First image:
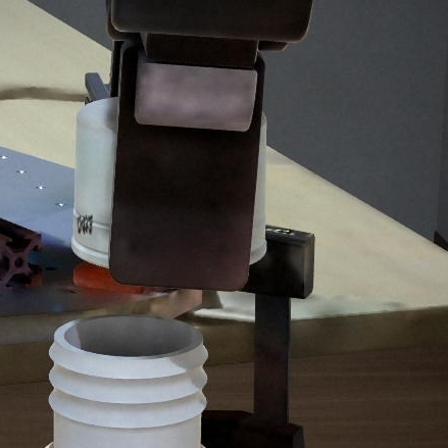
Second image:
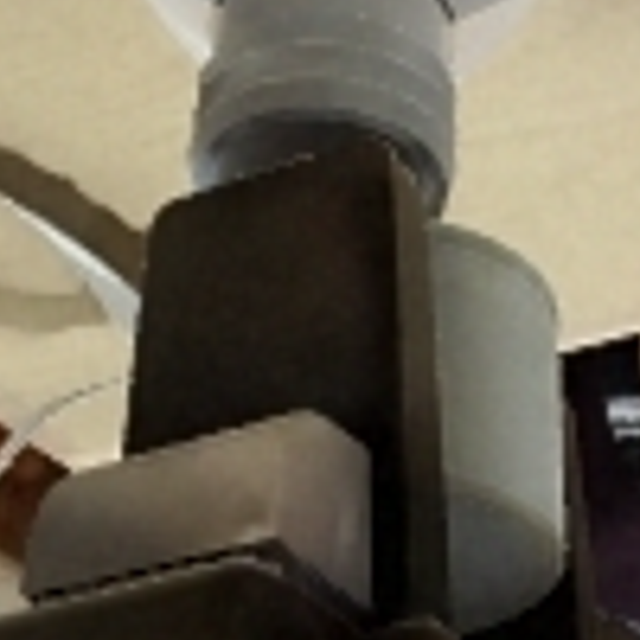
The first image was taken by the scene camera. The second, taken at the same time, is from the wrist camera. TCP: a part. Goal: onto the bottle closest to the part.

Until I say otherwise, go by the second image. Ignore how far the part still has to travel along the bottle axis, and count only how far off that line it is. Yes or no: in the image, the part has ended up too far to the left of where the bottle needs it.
No

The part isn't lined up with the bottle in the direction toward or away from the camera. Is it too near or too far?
Too near

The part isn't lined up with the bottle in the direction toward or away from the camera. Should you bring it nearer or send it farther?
Farther

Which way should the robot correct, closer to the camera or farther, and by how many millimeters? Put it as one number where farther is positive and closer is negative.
+1.8 mm
